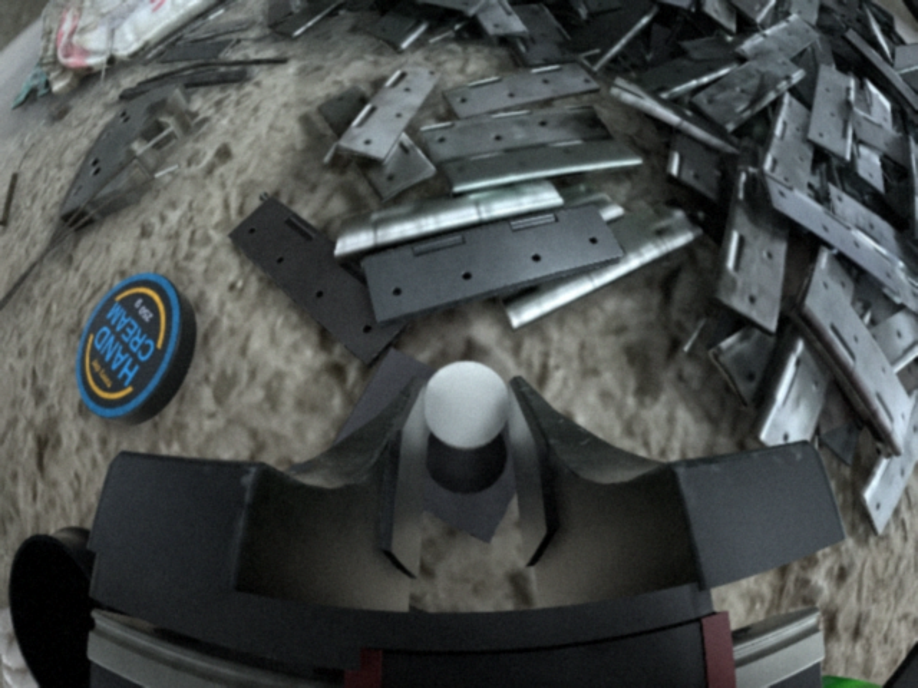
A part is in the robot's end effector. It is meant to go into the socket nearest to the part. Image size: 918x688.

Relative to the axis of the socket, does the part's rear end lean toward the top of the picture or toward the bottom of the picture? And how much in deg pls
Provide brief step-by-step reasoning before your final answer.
Leading end at (466, 409)
10 mm back along its center line: (465, 405)
If it were straight, that would be at (466, 403)
The difference has a component of 2.4 px toward the bottom of the picture
At about 2.78 px/mm, that's 2.4 / 2.78 = 0.9 mm
Its rear end leans asin(0.9 / 10) = 5° that way, so its leading end points toward the top of the picture
Final answer: 5° down

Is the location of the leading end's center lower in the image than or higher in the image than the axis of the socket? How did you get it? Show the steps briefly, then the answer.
Leading end at (466, 409), socket at (465, 450)
Gap along the axis ≈ 5.5 mm
Pushed straight in, it lands at (466, 412)
Its miss has a component of 38.0 px toward the top of the picture
Scale that way ≈ 2.58 px/mm
Offset = 38.0 / 2.58 = 14.7 mm
Final answer: higher

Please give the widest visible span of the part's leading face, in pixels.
81

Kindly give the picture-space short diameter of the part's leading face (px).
78
